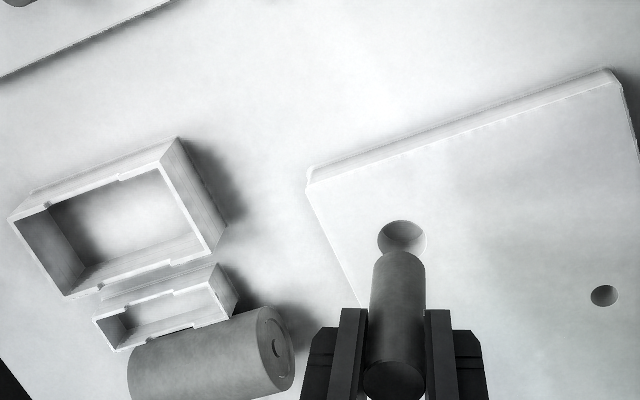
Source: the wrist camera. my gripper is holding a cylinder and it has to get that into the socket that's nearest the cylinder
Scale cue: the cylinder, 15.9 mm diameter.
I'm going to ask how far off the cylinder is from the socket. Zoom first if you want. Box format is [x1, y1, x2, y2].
[280, 110, 570, 400]
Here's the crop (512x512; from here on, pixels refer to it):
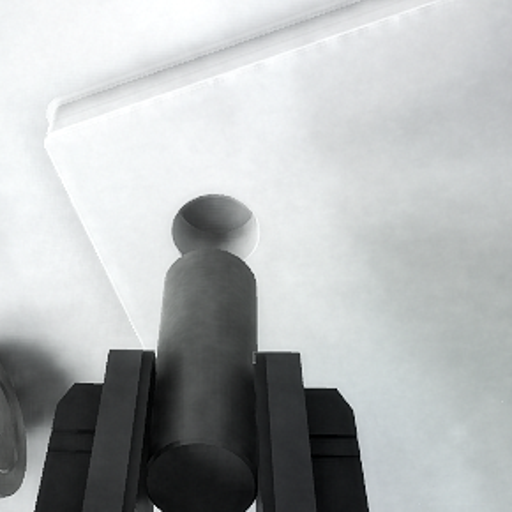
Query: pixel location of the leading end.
[210, 286]
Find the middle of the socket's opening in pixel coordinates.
[215, 232]
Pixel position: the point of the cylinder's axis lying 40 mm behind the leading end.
[202, 440]
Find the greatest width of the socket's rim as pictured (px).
86 px
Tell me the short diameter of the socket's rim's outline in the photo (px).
73 px
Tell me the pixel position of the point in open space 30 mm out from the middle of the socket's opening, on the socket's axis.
[211, 320]
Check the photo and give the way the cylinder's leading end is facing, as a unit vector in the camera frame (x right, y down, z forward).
[0.12, -0.47, 0.87]
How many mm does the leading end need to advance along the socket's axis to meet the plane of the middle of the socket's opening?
30.5 mm
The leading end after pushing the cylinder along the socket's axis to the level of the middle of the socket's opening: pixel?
[214, 199]
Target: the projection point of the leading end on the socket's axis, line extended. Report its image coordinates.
[211, 321]
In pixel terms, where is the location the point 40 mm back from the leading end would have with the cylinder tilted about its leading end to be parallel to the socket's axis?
[202, 438]
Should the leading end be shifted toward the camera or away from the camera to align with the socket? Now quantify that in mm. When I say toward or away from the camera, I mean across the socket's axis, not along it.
away, 7.4 mm
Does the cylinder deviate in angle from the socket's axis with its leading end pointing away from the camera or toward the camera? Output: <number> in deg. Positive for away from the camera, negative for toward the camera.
-1
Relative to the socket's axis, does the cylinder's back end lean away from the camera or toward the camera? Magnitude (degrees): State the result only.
away, 1 deg
